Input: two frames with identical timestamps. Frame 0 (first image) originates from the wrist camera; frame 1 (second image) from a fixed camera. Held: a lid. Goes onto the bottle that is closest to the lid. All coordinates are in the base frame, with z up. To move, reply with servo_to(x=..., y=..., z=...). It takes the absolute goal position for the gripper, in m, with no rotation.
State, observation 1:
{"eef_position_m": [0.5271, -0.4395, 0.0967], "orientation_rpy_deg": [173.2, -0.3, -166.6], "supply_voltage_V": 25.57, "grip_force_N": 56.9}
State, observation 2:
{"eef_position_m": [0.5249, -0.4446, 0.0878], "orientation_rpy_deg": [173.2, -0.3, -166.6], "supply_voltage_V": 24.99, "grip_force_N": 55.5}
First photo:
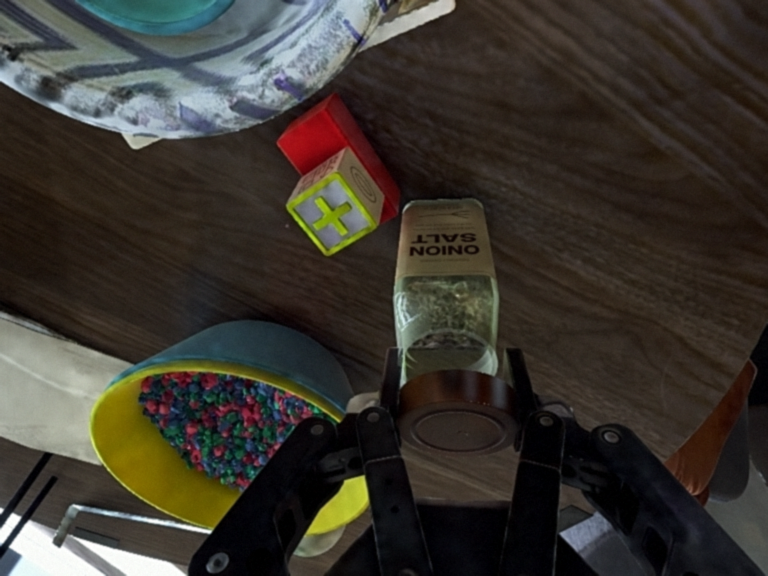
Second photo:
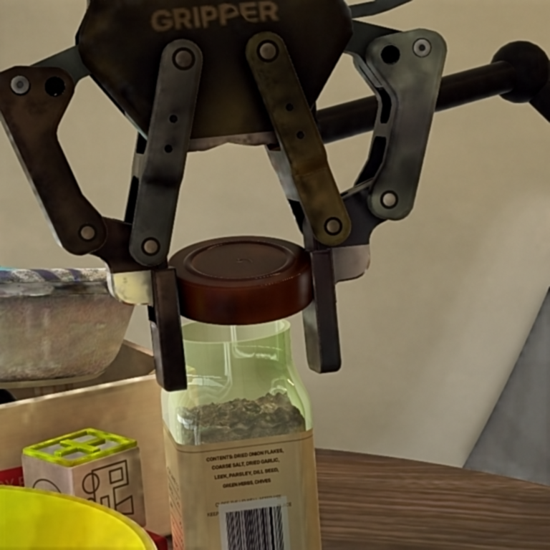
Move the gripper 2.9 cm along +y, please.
servo_to(x=0.5249, y=-0.4156, z=0.0878)
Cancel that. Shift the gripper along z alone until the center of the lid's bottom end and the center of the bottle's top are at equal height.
servo_to(x=0.5249, y=-0.4446, z=0.0765)
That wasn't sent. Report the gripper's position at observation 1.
[0.5271, -0.4395, 0.0967]
